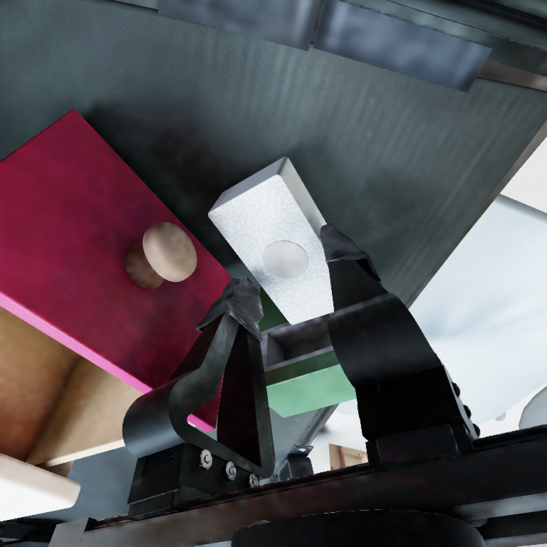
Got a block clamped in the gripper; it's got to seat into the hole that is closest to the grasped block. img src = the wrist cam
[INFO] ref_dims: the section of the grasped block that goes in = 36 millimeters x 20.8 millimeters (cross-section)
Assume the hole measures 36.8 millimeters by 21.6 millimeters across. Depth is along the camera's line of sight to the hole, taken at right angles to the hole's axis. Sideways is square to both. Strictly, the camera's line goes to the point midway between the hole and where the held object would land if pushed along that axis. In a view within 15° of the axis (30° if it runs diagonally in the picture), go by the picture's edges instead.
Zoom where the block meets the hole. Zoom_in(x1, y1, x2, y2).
zoom_in(160, 130, 440, 410)
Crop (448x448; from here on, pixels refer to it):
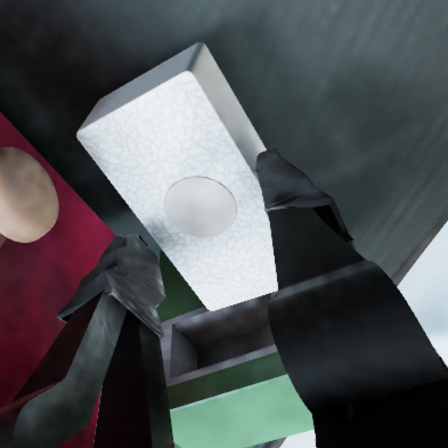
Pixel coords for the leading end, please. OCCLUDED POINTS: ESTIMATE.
[263, 274]
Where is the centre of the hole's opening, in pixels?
[219, 333]
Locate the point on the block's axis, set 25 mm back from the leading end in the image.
[223, 215]
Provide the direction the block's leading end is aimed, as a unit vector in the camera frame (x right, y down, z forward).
[0.53, 0.73, 0.43]
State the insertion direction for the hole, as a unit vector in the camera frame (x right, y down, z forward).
[0.52, 0.64, 0.56]
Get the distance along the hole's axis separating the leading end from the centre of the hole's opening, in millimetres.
5.8 mm
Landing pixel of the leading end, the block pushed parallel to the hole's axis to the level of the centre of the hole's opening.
[271, 284]
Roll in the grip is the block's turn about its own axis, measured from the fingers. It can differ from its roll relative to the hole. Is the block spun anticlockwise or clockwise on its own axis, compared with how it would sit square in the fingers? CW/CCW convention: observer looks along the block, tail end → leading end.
Clockwise
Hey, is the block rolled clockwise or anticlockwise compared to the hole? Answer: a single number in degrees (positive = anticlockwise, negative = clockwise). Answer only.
-5
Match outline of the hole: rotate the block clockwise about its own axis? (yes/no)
No
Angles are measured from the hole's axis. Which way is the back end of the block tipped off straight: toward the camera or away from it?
The back end is tipped away from the camera.
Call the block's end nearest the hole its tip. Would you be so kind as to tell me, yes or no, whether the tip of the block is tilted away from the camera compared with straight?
No
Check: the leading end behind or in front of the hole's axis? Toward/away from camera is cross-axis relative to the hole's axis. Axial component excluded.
Behind
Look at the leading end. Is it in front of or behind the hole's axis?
Behind
